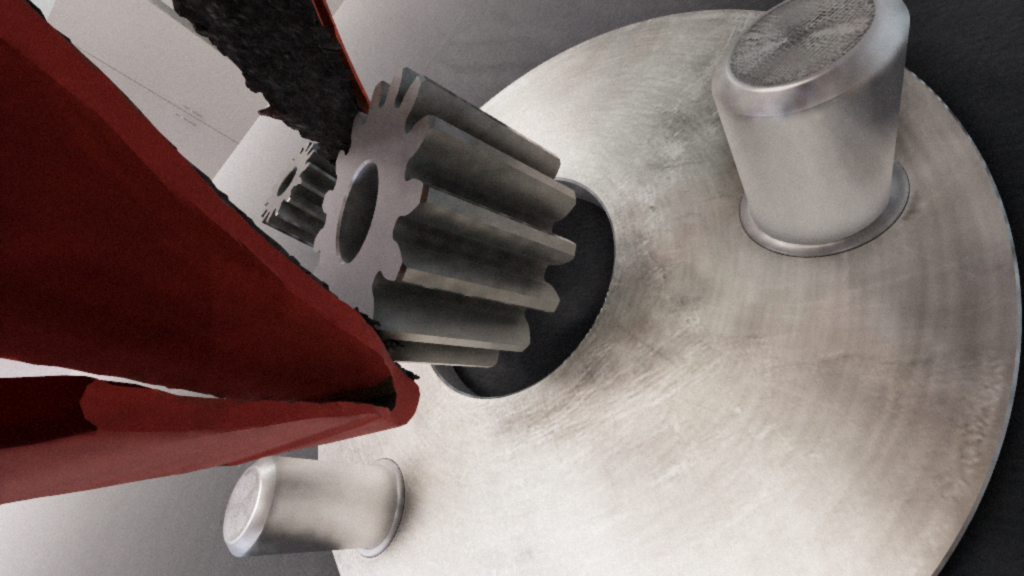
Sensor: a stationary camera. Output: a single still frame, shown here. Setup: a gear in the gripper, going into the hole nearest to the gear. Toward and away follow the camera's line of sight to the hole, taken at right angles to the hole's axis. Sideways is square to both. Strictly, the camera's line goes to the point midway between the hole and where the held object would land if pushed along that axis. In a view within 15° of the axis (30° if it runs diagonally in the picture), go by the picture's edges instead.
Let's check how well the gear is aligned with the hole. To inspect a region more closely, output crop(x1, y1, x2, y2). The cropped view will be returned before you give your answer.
crop(260, 56, 780, 576)
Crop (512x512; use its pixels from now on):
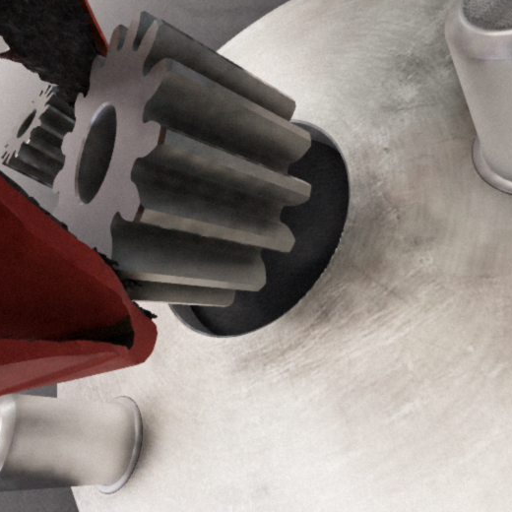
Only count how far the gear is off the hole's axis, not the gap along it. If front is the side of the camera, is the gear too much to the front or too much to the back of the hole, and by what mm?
Too much to the front, 4.6 mm.
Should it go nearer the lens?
No
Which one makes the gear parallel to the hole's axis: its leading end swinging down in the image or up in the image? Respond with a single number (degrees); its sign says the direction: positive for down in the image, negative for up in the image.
15
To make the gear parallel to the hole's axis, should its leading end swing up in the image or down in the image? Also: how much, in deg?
Down, 15 degrees
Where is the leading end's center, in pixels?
(226, 194)
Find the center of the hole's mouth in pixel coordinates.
(239, 218)
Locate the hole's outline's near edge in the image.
(319, 275)
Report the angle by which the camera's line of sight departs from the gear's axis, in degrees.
54 degrees
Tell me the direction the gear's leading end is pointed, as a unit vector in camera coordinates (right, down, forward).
[0.74, 0.18, 0.64]
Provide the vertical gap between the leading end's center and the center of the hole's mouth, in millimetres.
10.3 mm
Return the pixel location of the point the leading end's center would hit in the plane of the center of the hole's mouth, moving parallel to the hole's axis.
(258, 216)
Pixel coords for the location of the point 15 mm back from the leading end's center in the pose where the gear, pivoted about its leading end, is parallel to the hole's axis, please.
(168, 152)
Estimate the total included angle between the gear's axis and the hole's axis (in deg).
15 degrees
